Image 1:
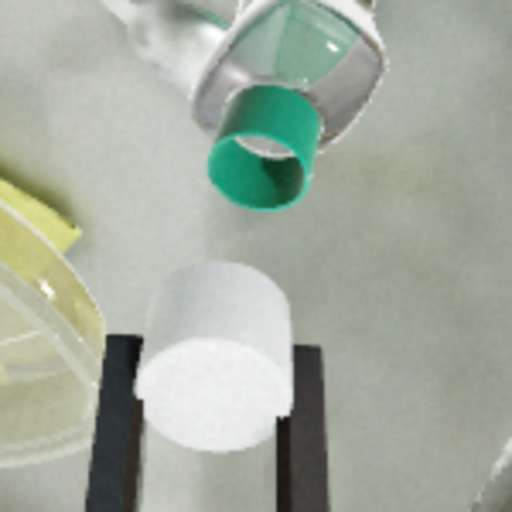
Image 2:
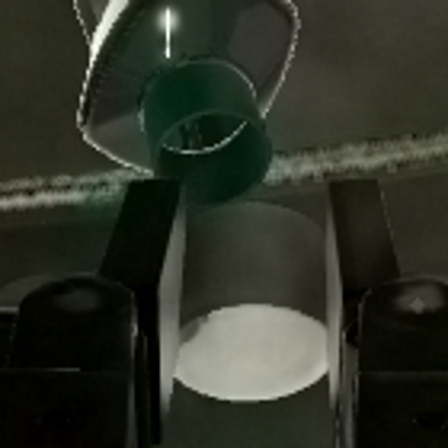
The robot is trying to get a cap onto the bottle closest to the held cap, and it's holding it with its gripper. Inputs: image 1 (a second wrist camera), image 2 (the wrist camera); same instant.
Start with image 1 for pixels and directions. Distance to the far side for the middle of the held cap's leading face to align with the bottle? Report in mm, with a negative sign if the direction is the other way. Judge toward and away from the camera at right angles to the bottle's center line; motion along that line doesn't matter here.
-4.4

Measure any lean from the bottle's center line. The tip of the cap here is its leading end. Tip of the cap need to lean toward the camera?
Yes

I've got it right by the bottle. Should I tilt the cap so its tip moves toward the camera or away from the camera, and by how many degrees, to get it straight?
Tip toward the camera, 12°

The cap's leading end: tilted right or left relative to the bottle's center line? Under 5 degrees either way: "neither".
left

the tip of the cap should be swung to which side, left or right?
right

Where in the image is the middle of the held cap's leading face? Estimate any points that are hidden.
(219, 315)

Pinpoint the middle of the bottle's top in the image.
(257, 173)

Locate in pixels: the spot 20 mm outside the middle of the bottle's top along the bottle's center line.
(236, 248)

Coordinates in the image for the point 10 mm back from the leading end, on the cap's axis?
(215, 359)

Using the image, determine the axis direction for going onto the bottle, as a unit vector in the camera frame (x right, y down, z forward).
[0.25, -0.62, 0.74]

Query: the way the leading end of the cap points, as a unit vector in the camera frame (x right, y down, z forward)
[0.09, -0.49, 0.87]

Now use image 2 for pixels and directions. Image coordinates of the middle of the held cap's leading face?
(247, 256)

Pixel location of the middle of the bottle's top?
(212, 160)

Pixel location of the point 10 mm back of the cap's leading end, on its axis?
(249, 310)

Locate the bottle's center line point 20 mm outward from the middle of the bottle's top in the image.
(233, 232)

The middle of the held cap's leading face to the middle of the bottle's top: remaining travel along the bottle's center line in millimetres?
31.4 mm

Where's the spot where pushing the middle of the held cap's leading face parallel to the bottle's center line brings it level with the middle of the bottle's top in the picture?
(212, 138)

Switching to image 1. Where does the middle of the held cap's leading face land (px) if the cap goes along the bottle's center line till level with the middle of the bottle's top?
(254, 189)
